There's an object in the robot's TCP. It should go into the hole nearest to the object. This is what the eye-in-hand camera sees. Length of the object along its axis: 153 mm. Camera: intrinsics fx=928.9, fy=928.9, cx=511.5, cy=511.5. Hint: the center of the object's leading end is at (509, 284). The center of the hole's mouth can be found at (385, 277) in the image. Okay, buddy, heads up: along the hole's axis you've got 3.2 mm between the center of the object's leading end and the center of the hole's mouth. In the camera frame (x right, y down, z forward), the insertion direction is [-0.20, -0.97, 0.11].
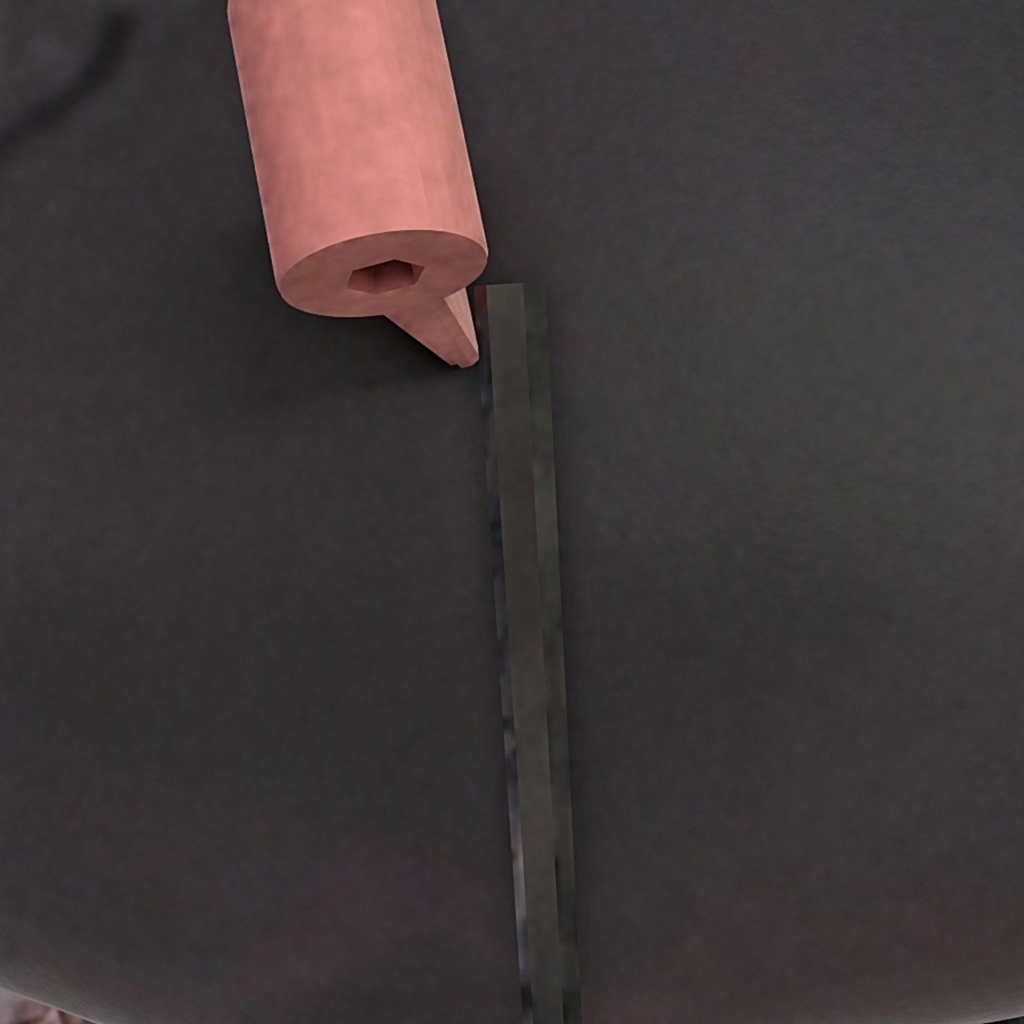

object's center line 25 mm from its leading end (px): (526, 594)
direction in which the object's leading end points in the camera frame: [-0.06, -0.97, -0.23]
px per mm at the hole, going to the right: 12.7
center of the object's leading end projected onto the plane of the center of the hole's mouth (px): (500, 244)
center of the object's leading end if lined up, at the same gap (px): (392, 316)
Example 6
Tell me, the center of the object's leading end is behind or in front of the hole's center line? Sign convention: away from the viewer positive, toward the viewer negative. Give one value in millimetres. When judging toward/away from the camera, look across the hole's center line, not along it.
-2.0
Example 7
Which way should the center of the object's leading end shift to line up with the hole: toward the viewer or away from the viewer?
away
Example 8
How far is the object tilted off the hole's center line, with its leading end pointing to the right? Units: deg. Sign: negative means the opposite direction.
+8
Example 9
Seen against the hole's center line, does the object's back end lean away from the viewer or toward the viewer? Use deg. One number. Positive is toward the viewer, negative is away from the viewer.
-20
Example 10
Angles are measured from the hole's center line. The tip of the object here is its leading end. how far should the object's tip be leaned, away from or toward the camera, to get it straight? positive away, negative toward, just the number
+20°
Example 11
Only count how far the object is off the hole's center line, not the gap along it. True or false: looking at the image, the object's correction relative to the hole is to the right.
False
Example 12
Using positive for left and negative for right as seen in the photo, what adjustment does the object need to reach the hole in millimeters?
+9.4 mm
